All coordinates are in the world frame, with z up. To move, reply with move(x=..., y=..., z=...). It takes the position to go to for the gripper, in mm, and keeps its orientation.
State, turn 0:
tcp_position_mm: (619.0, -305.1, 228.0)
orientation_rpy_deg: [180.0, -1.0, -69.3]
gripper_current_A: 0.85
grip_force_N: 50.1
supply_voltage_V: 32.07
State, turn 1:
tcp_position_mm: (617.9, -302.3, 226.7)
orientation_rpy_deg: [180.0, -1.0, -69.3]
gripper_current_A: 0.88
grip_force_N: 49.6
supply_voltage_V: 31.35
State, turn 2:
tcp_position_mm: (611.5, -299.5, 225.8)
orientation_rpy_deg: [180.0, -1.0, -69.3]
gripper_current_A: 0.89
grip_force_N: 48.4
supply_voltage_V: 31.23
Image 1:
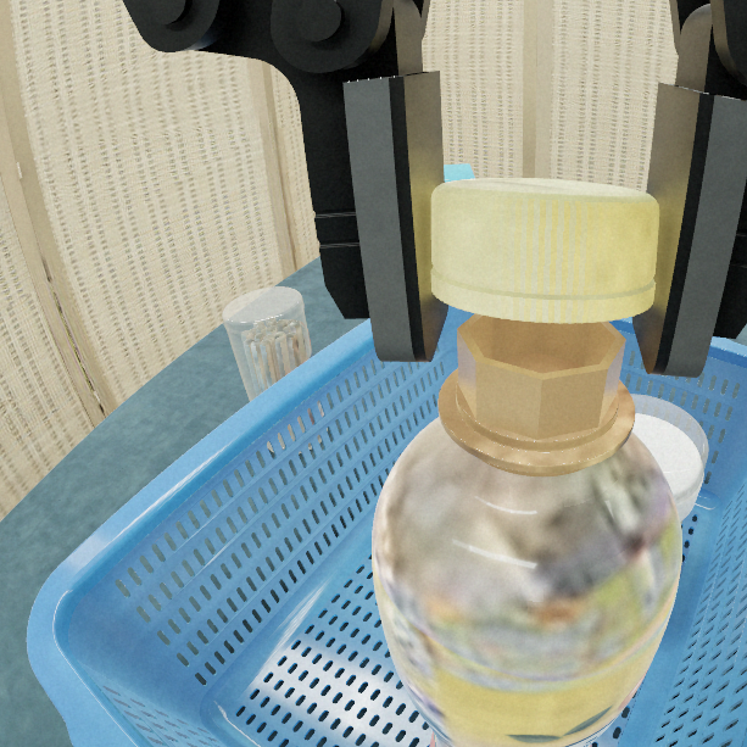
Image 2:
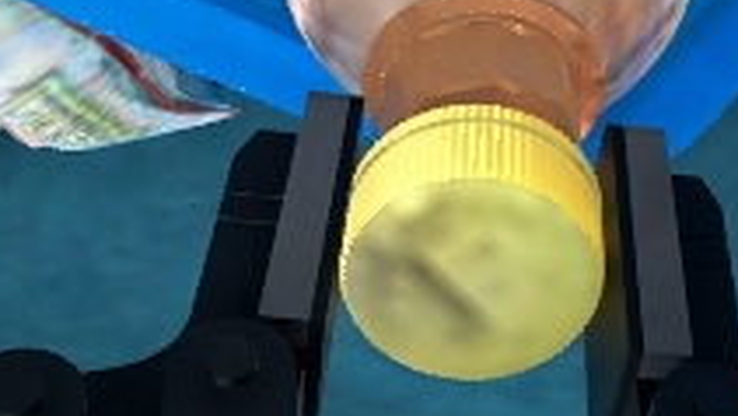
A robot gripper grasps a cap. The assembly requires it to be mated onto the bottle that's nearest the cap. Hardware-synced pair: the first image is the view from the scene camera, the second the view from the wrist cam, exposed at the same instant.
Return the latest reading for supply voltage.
31.23 V

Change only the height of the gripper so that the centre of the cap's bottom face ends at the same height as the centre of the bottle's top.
move(x=611.5, y=-299.5, z=217.7)

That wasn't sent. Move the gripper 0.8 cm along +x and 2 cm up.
move(x=619.5, y=-299.5, z=245.8)
